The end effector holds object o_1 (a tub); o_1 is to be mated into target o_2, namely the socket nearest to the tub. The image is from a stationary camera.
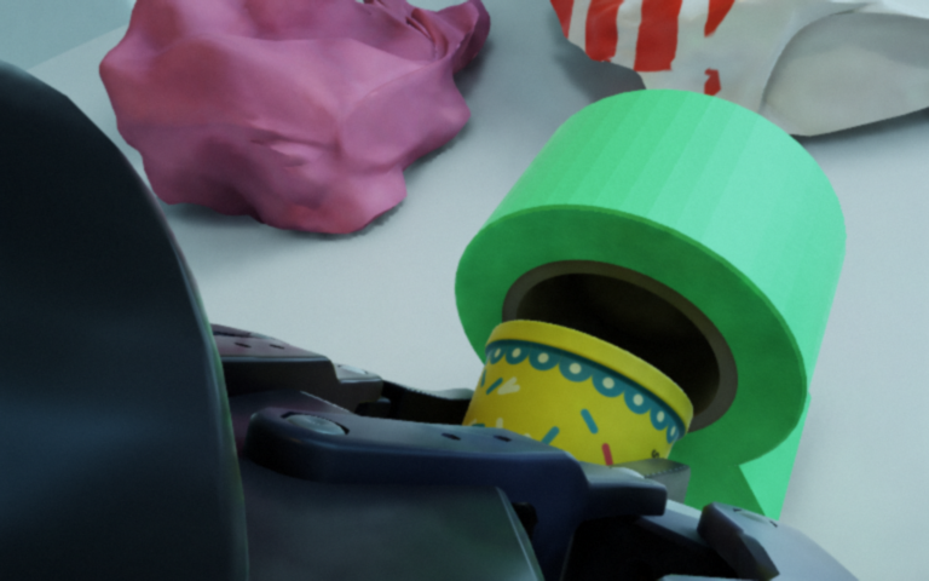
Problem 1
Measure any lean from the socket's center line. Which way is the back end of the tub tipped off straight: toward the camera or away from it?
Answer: The back end is tipped away from the camera.
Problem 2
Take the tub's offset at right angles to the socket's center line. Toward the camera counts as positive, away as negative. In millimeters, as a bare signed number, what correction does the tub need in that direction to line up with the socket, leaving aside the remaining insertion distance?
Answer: -1
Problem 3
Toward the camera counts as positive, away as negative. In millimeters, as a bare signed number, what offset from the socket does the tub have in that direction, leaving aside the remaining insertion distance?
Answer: 1
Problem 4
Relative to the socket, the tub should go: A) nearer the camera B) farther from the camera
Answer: B
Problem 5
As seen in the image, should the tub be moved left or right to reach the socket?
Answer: Right
